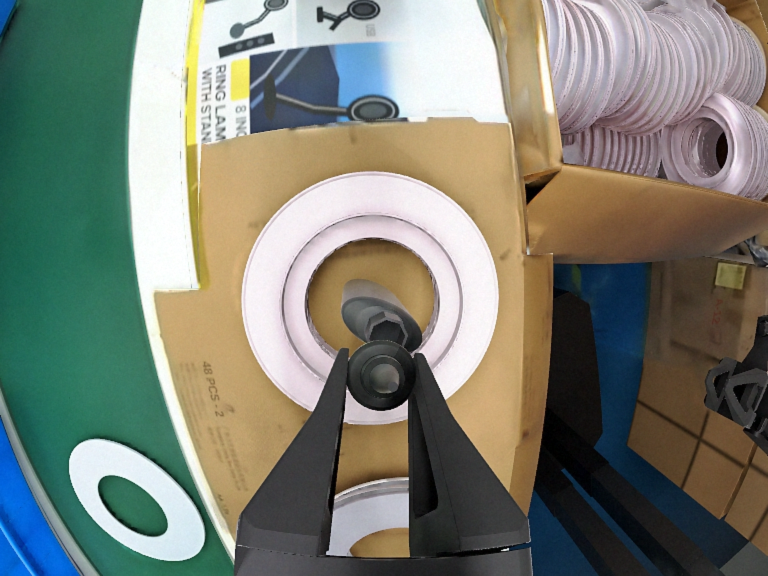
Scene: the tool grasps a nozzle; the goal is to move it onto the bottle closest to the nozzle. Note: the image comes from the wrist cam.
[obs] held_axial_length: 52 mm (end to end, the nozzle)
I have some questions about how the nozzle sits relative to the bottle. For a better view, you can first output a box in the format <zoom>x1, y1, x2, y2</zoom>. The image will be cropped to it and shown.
<zoom>270, 260, 500, 490</zoom>
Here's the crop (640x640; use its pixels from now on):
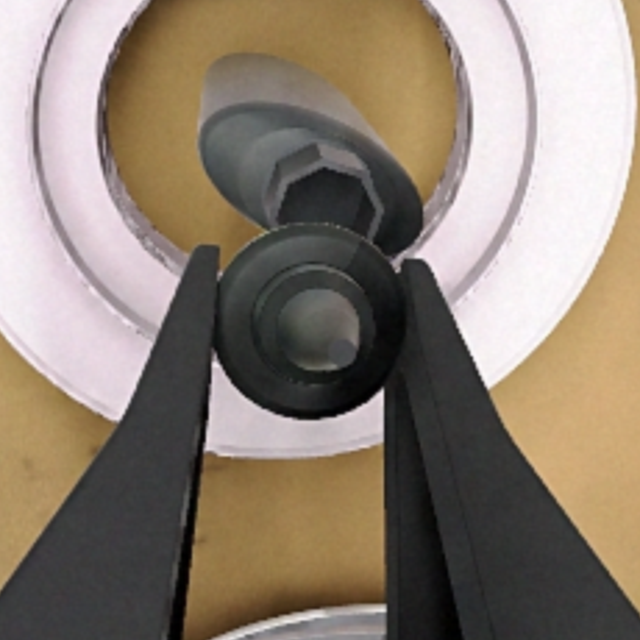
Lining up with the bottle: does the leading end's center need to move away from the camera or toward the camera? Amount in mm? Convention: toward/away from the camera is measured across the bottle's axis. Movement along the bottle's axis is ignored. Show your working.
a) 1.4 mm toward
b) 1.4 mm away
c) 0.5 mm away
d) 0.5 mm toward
Leading end at (303, 314), bottle at (326, 215)
Gap along the axis ≈ 37.5 mm
Pushed straight on, it lands at (284, 235)
Its miss has a component of 7.3 px away from the camera
Scale that way ≈ 5.29 px/mm
Offset = 7.3 / 5.29 = 1.4 mm
Answer: a
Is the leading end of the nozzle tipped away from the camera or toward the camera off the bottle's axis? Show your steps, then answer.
Leading end at (303, 314)
50 mm back along its center line: (340, 351)
If it were straight, that would be at (349, 504)
The difference has a component of 136.6 px toward the camera
At about 8.91 px/mm, that's 136.6 / 8.91 = 15.3 mm
Its back end leans asin(15.3 / 50) = 18° that way, so its leading end points away from the camera
Answer: Away
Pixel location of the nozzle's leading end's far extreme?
(332, 398)
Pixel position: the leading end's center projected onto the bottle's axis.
(355, 289)
